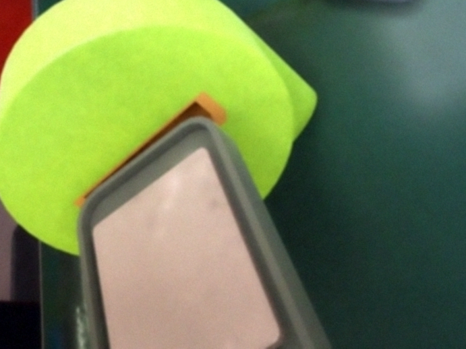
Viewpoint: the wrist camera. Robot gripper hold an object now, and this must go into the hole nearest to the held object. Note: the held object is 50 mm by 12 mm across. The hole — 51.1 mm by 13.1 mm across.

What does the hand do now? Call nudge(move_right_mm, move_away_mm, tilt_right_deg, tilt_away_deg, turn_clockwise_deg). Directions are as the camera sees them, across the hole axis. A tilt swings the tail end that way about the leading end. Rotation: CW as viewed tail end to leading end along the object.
nudge(0.7, 15.2, -2, -7, -2)
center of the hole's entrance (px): (150, 160)
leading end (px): (149, 165)
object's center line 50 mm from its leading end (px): (198, 336)
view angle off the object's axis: 49°
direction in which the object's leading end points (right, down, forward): [-0.24, -0.63, 0.74]
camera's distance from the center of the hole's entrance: 17.5 cm
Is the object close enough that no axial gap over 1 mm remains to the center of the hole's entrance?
no
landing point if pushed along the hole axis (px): (140, 125)
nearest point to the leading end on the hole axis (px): (161, 200)
